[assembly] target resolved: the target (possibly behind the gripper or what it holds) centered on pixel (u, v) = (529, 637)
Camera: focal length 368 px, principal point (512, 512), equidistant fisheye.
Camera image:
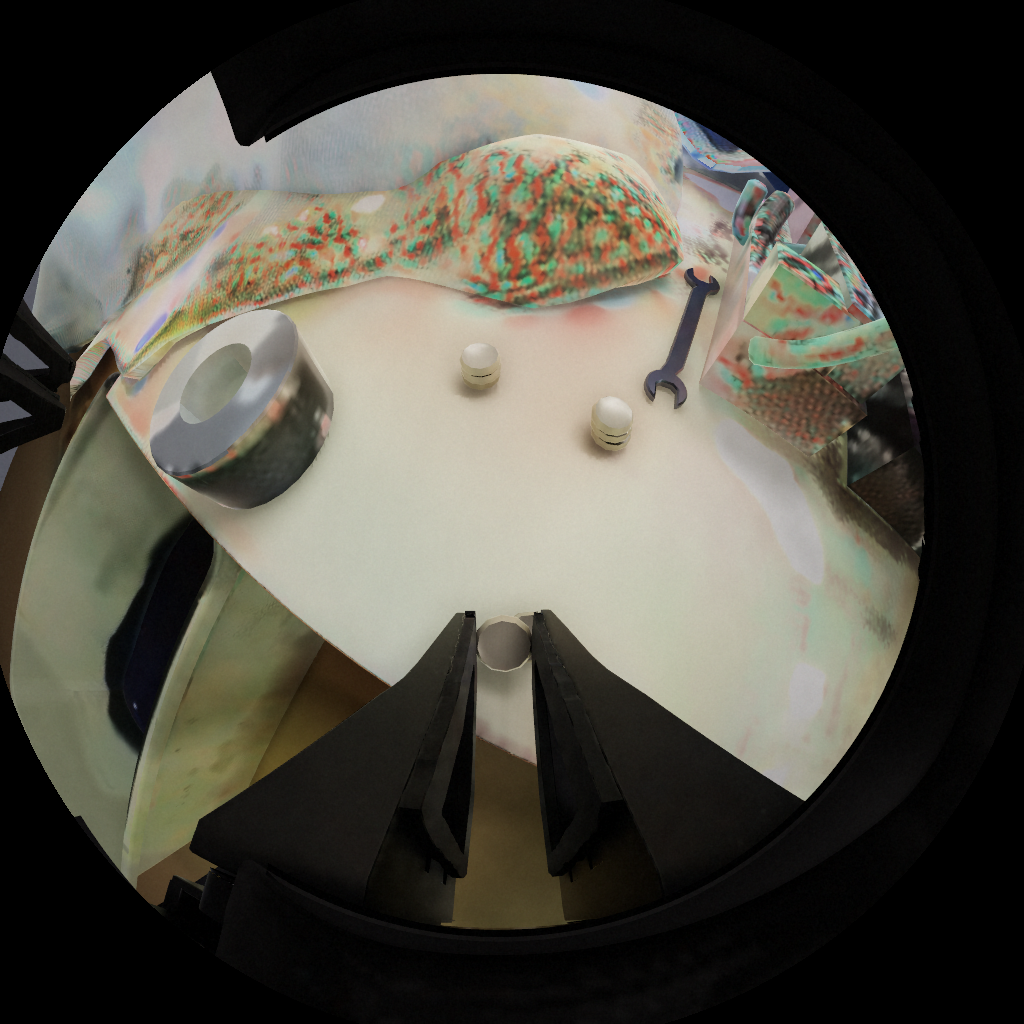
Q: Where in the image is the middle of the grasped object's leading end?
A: (503, 641)
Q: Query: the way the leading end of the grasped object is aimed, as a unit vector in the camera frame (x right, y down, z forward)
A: [-0.04, 0.05, 1.00]
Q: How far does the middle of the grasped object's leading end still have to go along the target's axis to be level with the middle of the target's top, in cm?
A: Hard to tell from nearly end-on: about 0.70 to 2.00 cm. A side view would help.
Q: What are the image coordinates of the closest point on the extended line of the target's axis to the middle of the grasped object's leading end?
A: (532, 638)
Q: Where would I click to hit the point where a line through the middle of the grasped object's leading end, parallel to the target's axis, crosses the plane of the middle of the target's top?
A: (503, 640)
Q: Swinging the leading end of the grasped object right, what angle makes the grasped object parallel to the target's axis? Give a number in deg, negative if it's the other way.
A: 1
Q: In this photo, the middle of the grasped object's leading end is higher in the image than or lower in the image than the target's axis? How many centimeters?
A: 0.08 cm lower
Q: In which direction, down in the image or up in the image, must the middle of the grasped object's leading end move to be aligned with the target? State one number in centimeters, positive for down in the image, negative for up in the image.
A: -0.08
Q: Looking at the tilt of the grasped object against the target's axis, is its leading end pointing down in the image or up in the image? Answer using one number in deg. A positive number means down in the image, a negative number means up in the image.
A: -15
